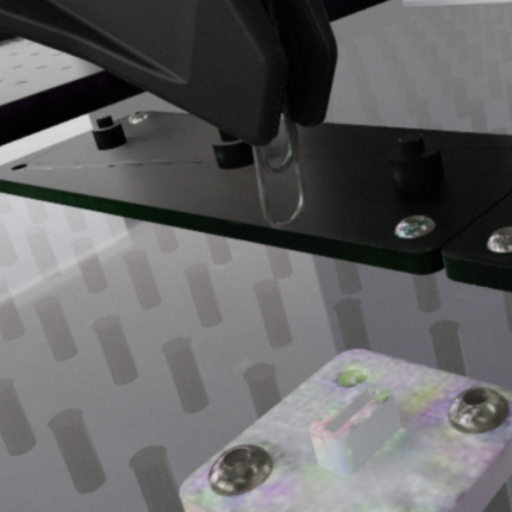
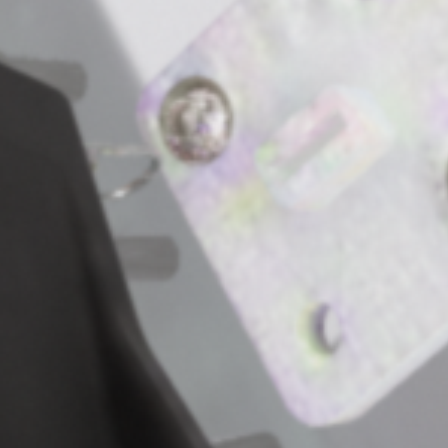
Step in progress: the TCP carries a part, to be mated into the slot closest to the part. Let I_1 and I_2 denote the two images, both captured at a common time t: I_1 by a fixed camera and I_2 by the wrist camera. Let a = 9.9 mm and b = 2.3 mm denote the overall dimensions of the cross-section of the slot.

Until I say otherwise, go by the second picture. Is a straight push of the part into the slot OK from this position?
No. Tilt the part's back end 6 deg toward the viewer, pivoting on its leading end. Shift the part 3.2 mm toward the top of the picture and 2.2 mm away from the viewer. Then slide it straight in.
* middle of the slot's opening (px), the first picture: [351, 409]
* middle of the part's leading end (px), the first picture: [288, 227]
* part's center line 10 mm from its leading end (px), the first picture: [277, 157]
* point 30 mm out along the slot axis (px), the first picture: [305, 222]
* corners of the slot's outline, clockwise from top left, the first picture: [323, 427], [367, 387], [379, 391], [334, 432]
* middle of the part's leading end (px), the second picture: [152, 175]
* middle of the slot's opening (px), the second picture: [306, 146]
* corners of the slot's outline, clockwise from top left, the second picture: [268, 166], [334, 106], [346, 125], [279, 186]
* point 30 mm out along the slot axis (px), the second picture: [123, 135]
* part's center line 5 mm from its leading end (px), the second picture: [113, 174]
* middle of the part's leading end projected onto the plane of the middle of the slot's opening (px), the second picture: [325, 181]
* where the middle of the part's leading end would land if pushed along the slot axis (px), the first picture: [333, 401]

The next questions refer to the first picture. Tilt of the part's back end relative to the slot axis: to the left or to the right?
right
